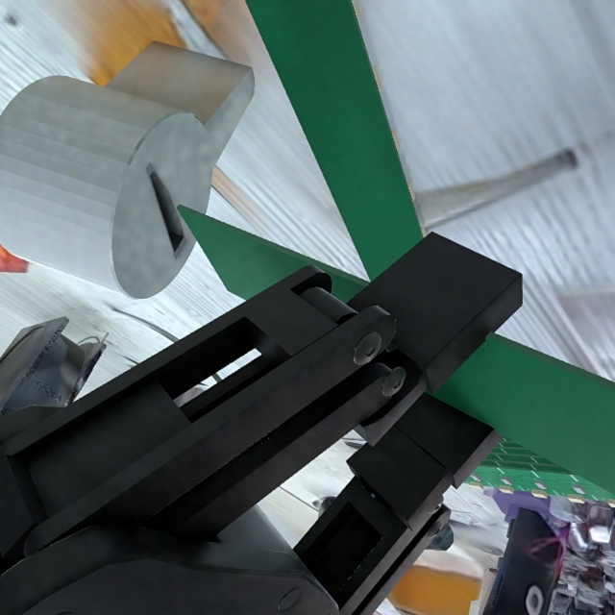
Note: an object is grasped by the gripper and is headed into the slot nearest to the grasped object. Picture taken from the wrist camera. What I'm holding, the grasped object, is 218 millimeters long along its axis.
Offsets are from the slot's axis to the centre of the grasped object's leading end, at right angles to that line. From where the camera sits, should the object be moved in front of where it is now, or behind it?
behind

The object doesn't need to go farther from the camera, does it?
Yes, it does.

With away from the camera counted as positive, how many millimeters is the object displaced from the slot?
-8 mm

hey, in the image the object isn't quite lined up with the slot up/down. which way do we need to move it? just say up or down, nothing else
up

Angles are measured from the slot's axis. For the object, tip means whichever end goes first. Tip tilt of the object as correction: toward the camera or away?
As correction, the tip should be tilted 28° toward the camera.

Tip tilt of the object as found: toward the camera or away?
As found, the tip is tilted 28° away from the camera.
